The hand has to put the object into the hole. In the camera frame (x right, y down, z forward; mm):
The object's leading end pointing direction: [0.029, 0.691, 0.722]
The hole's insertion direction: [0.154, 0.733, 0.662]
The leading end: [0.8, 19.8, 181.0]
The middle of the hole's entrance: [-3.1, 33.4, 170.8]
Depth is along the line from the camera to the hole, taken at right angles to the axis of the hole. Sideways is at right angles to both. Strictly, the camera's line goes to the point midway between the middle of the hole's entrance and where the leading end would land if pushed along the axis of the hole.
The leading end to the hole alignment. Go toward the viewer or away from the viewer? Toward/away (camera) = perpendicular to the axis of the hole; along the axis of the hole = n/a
toward
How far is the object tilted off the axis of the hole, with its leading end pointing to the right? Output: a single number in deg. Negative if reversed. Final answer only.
-6
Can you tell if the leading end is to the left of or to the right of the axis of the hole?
right
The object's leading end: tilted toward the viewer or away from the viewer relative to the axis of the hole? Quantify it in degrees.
away, 6°
